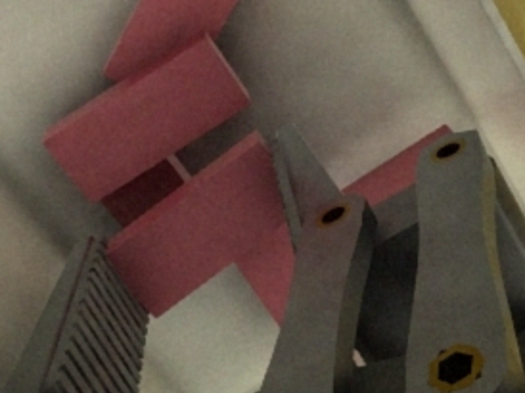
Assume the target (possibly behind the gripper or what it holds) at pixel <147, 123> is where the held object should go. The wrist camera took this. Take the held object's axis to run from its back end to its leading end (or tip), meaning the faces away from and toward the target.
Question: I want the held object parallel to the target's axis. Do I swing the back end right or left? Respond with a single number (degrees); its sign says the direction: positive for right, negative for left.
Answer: 1.9

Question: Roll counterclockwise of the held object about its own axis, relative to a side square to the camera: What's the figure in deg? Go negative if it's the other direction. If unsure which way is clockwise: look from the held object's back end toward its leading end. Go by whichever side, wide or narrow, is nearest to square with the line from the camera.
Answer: 34.8

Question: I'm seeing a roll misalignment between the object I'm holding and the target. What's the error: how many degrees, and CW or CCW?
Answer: 4.6° CCW

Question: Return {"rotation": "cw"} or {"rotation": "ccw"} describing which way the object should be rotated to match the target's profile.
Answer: {"rotation": "cw"}

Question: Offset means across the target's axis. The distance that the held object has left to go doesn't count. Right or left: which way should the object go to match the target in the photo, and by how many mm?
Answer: Left, 12 mm

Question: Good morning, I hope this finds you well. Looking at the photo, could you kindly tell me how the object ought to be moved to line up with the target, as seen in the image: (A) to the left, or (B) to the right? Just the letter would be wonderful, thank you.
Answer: A

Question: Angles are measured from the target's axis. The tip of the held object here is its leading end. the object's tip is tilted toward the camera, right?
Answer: no

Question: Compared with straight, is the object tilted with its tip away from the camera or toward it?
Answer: It's tilted with its tip away from the camera.

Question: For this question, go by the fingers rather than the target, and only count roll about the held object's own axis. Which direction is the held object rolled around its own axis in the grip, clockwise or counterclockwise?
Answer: counterclockwise

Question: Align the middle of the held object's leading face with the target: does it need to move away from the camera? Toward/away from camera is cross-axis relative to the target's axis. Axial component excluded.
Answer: no
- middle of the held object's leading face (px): (205, 216)
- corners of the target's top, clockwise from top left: (39, 142), (206, 36), (253, 104), (92, 206)
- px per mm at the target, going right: 4.3
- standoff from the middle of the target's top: 4 mm
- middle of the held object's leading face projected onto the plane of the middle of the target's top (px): (204, 207)
